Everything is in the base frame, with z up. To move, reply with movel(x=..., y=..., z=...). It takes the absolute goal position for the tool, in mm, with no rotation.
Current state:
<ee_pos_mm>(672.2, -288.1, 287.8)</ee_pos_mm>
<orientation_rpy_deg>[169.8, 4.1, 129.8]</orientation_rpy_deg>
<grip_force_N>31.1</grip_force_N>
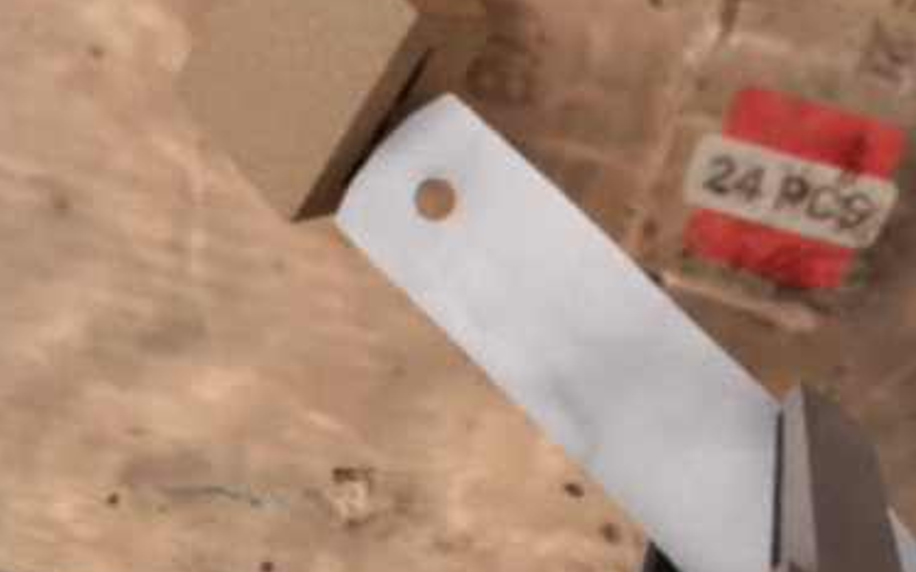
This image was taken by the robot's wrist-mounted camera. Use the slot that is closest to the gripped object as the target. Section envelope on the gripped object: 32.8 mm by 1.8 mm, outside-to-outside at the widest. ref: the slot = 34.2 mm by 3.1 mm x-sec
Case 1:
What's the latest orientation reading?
[169.8, 4.1, 129.8]

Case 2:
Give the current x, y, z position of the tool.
(672.2, -288.1, 287.8)
